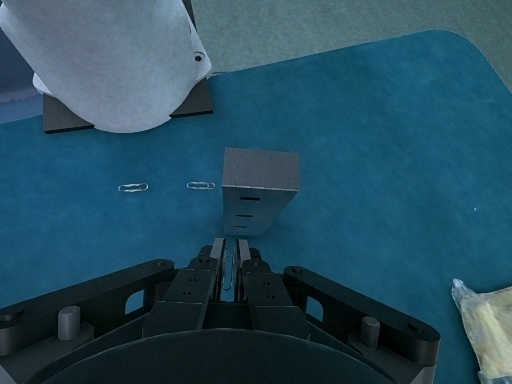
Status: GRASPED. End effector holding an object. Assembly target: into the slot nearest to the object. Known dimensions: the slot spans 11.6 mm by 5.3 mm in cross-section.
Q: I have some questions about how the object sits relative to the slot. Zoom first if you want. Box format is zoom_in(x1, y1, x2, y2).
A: zoom_in(180, 170, 310, 300)
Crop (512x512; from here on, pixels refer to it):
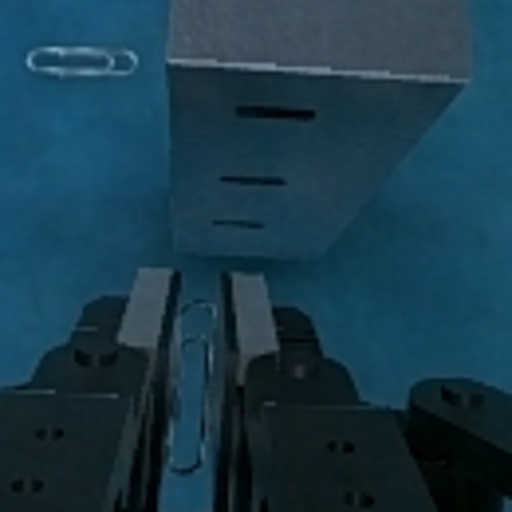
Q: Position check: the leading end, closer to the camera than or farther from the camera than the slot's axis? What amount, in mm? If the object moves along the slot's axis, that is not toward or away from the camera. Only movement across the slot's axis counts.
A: Unclear from this view: somewhere between 8.0 mm closer and 6.0 mm farther. I'd look again from closer, or from another side.
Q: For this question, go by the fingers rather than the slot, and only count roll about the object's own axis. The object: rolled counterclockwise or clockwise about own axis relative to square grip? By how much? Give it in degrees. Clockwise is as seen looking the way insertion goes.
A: Hard to tell from this view: somewhere between 26° clockwise and 15° counterclockwise. A closer look or another angle would help.
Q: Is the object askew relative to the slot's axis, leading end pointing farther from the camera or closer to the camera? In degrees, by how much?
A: 15° farther
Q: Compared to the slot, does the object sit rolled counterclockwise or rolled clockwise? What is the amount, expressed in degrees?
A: Unclear from this view: somewhere between 23° clockwise and 18° counterclockwise. A closer look or another angle would help.
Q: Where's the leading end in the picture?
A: [198, 300]
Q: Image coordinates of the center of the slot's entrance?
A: [252, 180]
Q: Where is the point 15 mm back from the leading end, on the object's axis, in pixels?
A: [192, 390]
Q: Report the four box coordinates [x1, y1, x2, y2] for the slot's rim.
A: [218, 175, 287, 186]
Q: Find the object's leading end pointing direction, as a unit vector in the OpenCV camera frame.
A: [0.01, -0.84, 0.54]
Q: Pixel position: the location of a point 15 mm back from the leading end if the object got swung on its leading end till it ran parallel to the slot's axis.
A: [192, 394]
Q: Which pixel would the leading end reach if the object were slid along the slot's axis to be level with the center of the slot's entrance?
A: [206, 178]
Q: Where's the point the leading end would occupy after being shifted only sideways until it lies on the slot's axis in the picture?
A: [247, 302]
